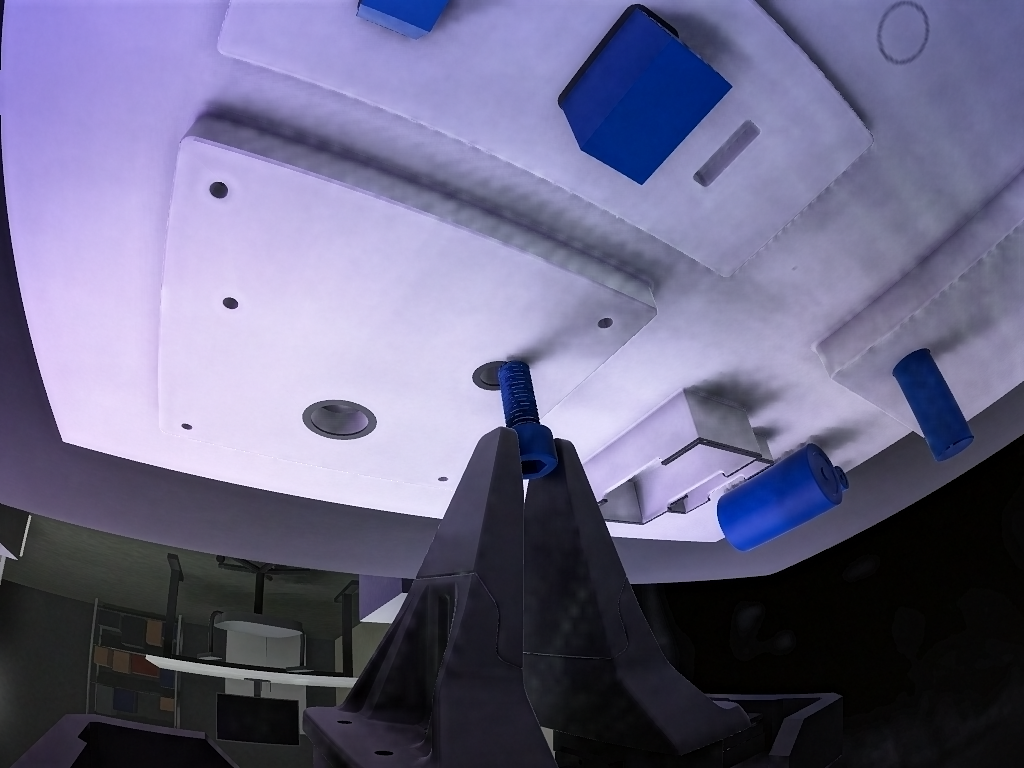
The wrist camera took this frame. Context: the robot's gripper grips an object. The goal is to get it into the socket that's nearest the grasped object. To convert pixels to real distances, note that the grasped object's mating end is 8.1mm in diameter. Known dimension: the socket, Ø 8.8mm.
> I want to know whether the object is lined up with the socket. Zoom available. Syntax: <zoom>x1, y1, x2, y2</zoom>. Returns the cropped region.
<zoom>380, 300, 590, 510</zoom>
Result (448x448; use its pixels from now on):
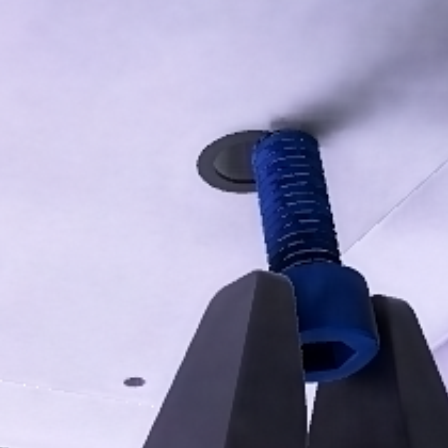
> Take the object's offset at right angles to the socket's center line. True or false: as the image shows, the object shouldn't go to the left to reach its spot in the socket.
False
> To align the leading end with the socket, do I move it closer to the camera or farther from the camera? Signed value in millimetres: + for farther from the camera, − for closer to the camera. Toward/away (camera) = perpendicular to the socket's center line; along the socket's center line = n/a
+4.3
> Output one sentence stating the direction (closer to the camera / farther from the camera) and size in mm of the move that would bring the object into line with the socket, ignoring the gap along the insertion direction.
Move it 4.3 mm farther from the camera.
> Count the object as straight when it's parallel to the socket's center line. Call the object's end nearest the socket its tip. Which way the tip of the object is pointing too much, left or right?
It points too much to the left.
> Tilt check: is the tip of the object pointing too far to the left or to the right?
left
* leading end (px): (284, 148)
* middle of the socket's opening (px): (249, 163)
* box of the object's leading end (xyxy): [251, 126, 318, 169]
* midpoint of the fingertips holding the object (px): (297, 293)
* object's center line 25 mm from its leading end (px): (316, 330)
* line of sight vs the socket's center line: 54°
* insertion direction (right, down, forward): [-0.11, -0.81, 0.58]
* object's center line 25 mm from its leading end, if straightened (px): (309, 334)
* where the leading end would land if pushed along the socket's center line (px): (283, 137)
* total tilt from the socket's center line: 2°
